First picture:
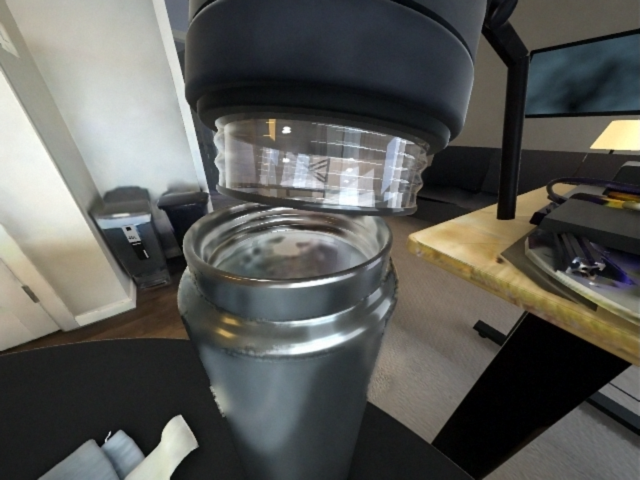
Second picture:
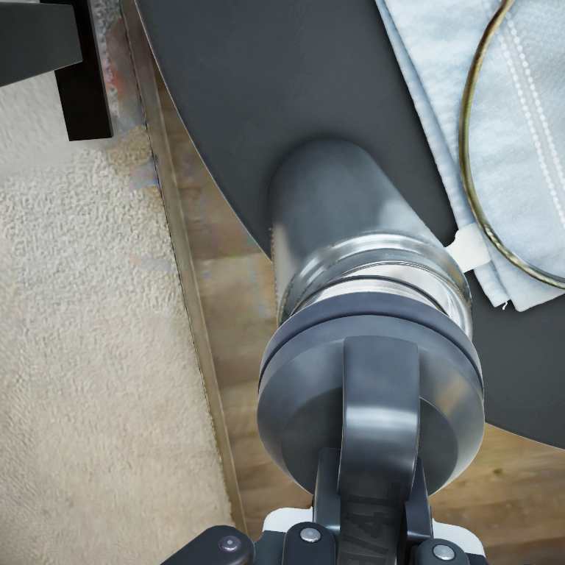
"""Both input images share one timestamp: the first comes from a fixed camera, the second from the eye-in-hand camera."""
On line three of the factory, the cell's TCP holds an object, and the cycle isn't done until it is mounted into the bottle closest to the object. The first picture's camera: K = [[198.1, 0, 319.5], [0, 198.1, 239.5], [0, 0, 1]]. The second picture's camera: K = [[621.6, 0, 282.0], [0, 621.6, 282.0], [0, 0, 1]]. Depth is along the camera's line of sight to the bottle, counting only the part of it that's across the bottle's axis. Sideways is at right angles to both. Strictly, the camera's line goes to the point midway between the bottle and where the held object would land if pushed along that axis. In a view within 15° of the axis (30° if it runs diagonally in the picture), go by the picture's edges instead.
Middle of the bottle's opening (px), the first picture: [294, 221]
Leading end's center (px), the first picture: [318, 198]
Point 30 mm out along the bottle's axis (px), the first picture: [291, 134]
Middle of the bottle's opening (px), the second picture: [383, 343]
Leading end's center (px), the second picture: [368, 347]
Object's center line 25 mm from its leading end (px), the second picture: [368, 388]
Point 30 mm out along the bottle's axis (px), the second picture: [400, 384]
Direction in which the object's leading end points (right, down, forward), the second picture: [0.12, -0.51, 0.85]
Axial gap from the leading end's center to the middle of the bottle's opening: 9.3 mm
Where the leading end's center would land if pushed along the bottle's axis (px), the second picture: [364, 335]
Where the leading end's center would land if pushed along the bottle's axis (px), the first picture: [317, 221]
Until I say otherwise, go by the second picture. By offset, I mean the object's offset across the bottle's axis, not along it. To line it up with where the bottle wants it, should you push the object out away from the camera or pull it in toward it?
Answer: Push out
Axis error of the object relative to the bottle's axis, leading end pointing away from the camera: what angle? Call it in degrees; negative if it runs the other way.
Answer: -3
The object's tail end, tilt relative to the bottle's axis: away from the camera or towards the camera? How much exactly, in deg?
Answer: 3° away
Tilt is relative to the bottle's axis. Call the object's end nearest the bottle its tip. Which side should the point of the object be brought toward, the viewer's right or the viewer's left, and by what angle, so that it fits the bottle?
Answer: The viewer's left, 12°
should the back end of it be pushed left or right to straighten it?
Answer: right
